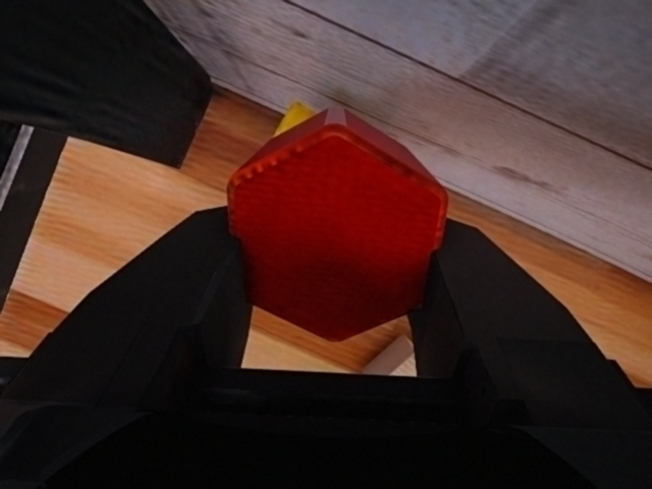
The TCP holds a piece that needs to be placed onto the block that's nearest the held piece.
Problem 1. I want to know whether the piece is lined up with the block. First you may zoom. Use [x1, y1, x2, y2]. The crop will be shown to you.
[170, 30, 470, 330]
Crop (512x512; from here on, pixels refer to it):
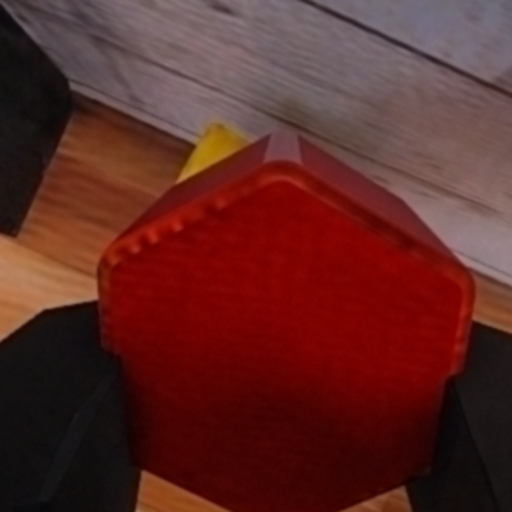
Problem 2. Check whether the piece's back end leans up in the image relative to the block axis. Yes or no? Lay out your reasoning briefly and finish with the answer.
Leading end at [282, 268]
30 mm back along its center line: [281, 335]
If it were straight, that would be at [289, 255]
The difference has a component of 79.6 px down in the image
At about 8.6 px/mm, that's 79.6 / 8.6 = 9.3 mm
Its back end leans asin(9.3 / 30) = 18° that way, so its leading end points up in the image
Answer: No
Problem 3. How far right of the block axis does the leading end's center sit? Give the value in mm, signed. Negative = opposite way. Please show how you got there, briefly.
Leading end at [282, 268], block at [241, 237]
Gap along the axis ≈ 6.9 mm
Pushed straight on, it lands at [281, 270]
Its miss has a component of 40.3 px right
Scale that way ≈ 5.91 px/mm
Offset = 40.3 / 5.91 = 6.8 mm
Answer: 6.8
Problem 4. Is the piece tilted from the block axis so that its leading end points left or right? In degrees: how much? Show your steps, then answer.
Leading end at [282, 268]
30 mm back along its center line: [281, 335]
If it were straight, that would be at [289, 255]
The difference has a component of 7.6 px left
At about 8.59 px/mm, that's 7.6 / 8.59 = 0.9 mm
Its back end leans asin(0.9 / 30) = 2° that way, so its leading end points right
Answer: 2° right
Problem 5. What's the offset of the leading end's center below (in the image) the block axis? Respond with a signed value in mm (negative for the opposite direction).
5.6
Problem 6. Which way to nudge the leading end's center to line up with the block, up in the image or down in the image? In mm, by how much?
5.6 mm up
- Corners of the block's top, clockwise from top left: [211, 118], [356, 204], [271, 352], [127, 270]
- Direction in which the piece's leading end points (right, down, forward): [0.03, -0.40, 0.92]
